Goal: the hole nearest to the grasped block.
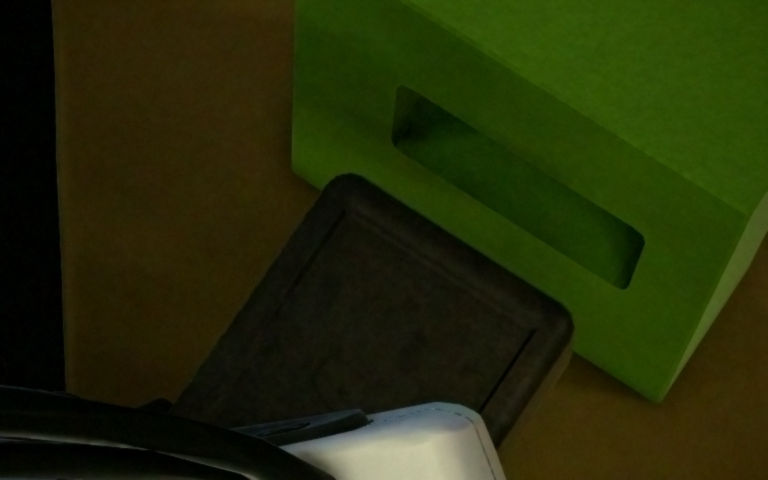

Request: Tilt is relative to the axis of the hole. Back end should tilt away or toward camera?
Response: toward
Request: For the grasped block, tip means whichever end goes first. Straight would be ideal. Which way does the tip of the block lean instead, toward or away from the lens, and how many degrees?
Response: Toward the lens, 9°
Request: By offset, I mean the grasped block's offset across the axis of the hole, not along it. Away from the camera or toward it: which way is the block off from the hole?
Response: toward
